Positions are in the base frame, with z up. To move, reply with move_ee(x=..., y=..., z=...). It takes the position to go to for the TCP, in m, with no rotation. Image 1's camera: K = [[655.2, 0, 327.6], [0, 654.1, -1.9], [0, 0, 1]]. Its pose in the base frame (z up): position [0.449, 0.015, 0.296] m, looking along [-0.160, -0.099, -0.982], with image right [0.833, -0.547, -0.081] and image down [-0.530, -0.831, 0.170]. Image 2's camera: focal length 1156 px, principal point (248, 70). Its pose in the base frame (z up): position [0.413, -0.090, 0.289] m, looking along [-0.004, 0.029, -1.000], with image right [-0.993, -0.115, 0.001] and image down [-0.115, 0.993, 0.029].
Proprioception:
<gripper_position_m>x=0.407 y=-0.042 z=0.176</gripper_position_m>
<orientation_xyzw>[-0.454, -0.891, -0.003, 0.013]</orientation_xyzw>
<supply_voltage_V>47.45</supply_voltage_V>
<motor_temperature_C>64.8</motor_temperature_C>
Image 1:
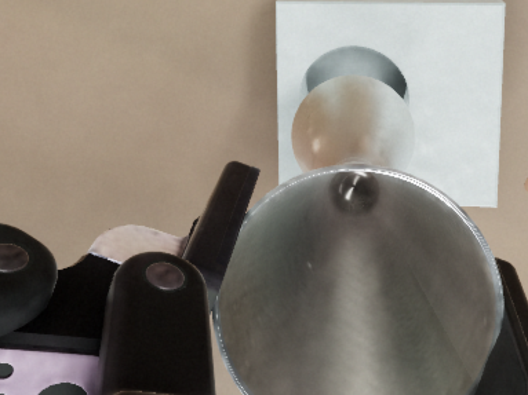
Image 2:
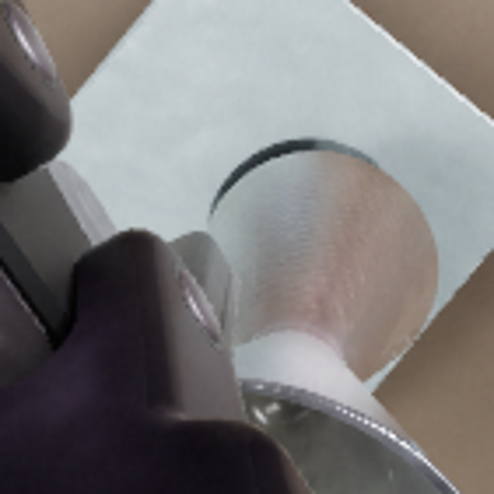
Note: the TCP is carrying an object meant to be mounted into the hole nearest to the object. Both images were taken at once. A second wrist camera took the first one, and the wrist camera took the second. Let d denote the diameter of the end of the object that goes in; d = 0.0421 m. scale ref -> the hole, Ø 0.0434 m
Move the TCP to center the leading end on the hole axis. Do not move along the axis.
move_ee(x=0.407, y=-0.040, z=0.176)
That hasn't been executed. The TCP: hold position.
move_ee(x=0.407, y=-0.042, z=0.176)
